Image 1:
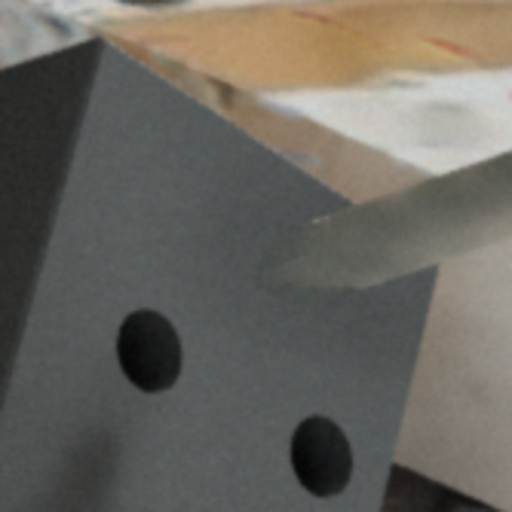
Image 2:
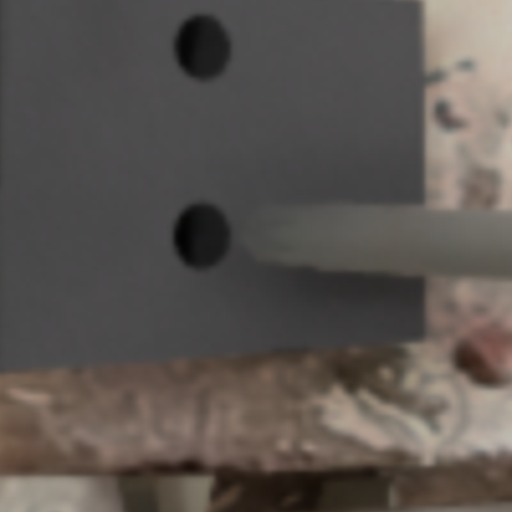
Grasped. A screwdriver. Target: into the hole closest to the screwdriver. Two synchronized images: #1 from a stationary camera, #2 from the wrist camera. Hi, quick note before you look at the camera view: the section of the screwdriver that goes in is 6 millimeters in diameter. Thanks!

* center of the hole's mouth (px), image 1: (149, 351)
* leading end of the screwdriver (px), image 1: (263, 278)
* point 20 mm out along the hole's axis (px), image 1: (331, 304)
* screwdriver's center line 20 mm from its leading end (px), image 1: (439, 219)
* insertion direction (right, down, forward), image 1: [-0.60, 0.18, 0.78]
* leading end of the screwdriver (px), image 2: (247, 232)
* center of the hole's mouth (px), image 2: (202, 236)
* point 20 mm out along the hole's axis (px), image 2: (340, 226)
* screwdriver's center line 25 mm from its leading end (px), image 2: (433, 241)
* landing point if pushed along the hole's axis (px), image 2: (168, 237)
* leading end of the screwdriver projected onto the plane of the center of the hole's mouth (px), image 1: (160, 306)
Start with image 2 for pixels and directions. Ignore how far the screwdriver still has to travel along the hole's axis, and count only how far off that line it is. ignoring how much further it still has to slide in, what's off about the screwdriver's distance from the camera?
it's too close
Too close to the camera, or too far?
Too close.
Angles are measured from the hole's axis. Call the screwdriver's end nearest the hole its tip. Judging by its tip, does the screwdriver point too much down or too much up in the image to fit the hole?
up
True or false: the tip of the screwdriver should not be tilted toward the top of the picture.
True
